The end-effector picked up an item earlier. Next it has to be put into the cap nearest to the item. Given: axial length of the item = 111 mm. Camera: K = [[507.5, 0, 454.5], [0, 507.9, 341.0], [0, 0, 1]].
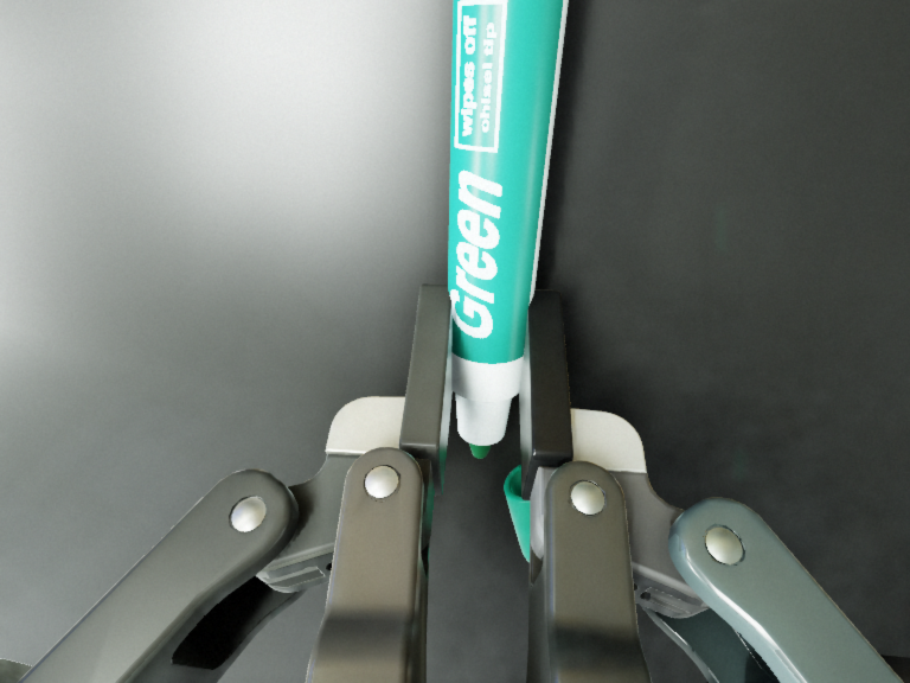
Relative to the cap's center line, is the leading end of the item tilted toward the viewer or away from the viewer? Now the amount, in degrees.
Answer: 9° away
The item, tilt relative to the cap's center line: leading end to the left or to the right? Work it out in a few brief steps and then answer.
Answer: Leading end at (479, 455)
50 mm back along its center line: (492, 257)
If it were straight, that would be at (395, 268)
The difference has a component of 92.4 px to the right
At about 4.93 px/mm, that's 92.4 / 4.93 = 18.7 mm
Its tail end leans asin(18.7 / 50) = 22° that way, so its leading end points to the left
=> left
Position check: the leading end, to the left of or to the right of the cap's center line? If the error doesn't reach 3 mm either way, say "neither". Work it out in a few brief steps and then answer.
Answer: Leading end at (479, 455), cap at (533, 478)
Gap along the axis ≈ 12.9 mm
Pushed straight in, it lands at (497, 494)
Its miss has a component of 39.6 px to the left
Scale that way ≈ 3.96 px/mm
Offset = 39.6 / 3.96 = 10.0 mm
=> left
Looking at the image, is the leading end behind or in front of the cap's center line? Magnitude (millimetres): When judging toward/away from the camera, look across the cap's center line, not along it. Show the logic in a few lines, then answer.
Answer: Leading end at (479, 455), cap at (533, 478)
Gap along the axis ≈ 12.9 mm
Pushed straight in, it lands at (497, 494)
Its miss has a component of 0.2 px toward the viewer
Scale that way ≈ 2.58 px/mm
Offset = 0.2 / 2.58 = 0.1 mm
=> 0.1 mm in front
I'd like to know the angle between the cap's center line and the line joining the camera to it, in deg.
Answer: 52
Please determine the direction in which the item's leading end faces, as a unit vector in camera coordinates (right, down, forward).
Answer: [-0.03, 0.89, 0.46]
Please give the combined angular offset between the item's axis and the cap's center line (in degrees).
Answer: 24
